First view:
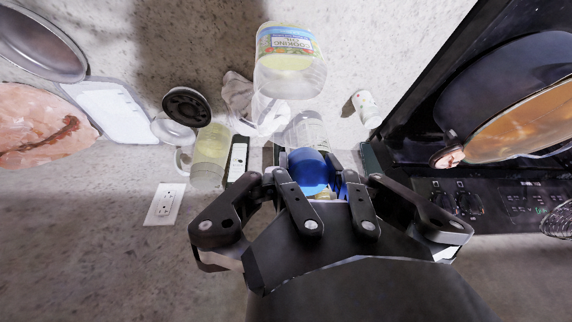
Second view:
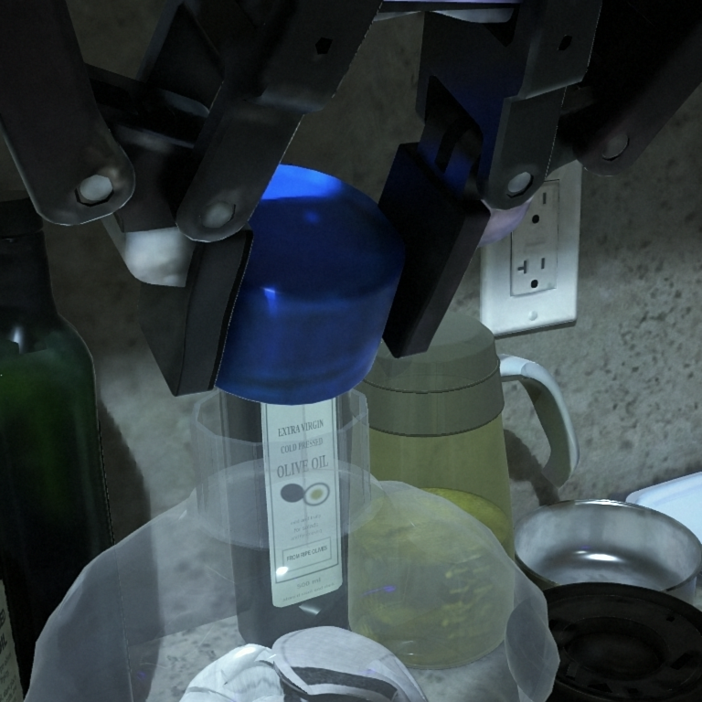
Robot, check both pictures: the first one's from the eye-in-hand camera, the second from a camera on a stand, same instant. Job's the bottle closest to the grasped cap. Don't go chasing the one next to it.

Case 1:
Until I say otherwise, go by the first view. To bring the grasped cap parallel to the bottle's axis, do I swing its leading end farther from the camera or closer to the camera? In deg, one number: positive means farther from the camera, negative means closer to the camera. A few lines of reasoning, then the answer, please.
Leading end at (303, 164)
20 mm back along its center line: (306, 175)
If it were straight, that would be at (306, 181)
The difference has a component of 4.2 px closer to the camera
At about 0.48 px/mm, that's 4.2 / 0.48 = 8.8 mm
Its rear end leans asin(8.8 / 20) = 26° that way, so its leading end points farther from the camera
Final answer: -26
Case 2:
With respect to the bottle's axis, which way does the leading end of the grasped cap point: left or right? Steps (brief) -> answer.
Leading end at (303, 164)
20 mm back along its center line: (306, 175)
If it were straight, that would be at (306, 181)
The difference has a component of 1.2 px right
At about 1.04 px/mm, that's 1.2 / 1.04 = 1.2 mm
Its rear end leans asin(1.2 / 20) = 3° that way, so its leading end points left
Final answer: left
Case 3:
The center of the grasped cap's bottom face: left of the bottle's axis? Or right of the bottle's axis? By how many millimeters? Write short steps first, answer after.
Leading end at (303, 164), bottle at (301, 152)
Gap along the axis ≈ 16.1 mm
Pushed straight on, it lands at (302, 152)
Its miss has a component of 0.4 px right
Scale that way ≈ 0.91 px/mm
Offset = 0.4 / 0.91 = 0.4 mm
Final answer: right, 0.4 mm
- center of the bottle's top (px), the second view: (279, 408)
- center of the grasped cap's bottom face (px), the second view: (271, 332)
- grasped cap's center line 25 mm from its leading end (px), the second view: (295, 230)
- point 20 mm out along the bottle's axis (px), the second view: (274, 313)
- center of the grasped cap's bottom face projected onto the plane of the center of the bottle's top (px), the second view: (276, 407)
